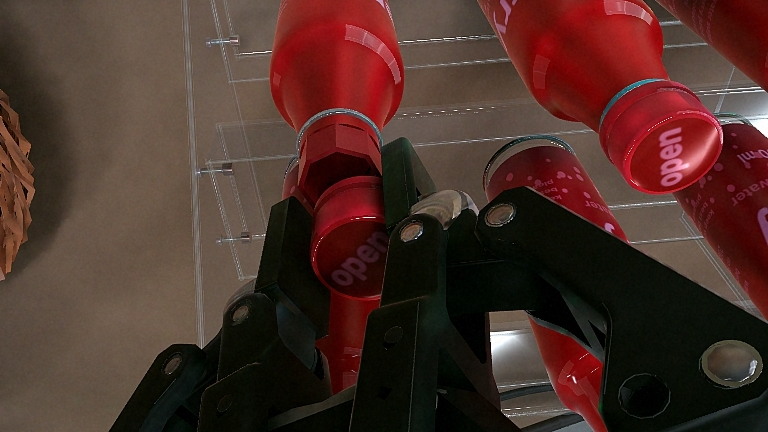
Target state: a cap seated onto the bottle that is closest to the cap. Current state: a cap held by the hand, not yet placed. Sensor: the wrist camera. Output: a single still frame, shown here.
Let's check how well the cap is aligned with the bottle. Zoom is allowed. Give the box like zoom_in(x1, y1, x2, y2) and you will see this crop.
zoom_in(250, 110, 460, 320)
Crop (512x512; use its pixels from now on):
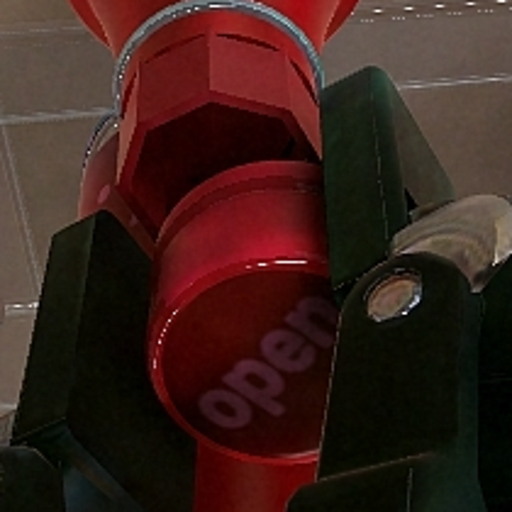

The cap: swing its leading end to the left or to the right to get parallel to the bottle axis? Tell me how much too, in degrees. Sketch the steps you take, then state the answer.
Leading end at (282, 273)
10 mm back along its center line: (280, 325)
If it were straight, that would be at (286, 332)
The difference has a component of 5.9 px to the left
At about 9.34 px/mm, that's 5.9 / 9.34 = 0.6 mm
Its rear end leans asin(0.6 / 10) = 3° that way, so its leading end points to the right
Final answer: Left, 3°

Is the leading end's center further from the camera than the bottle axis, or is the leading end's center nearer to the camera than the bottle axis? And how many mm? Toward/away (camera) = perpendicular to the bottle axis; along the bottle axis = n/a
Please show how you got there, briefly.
Leading end at (282, 273), bottle at (221, 179)
Gap along the axis ≈ 9.0 mm
Pushed straight on, it lands at (278, 225)
Its miss has a component of 48.2 px further from the camera
Scale that way ≈ 6.94 px/mm
Offset = 48.2 / 6.94 = 6.9 mm
Final answer: Further, 6.9 mm

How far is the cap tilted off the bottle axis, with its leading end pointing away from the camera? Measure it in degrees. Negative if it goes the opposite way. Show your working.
If it were straight, the cap would be seen about 39° from end-on
It's seen about 34° from end-on
Its rear end leans 39 - 34 = 5° nearer to the camera, so its leading end points further from the camera
Final answer: 5

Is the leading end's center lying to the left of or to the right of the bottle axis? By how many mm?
Right, 6.3 mm

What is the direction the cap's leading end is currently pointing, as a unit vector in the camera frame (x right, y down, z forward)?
[-0.01, -0.55, 0.84]
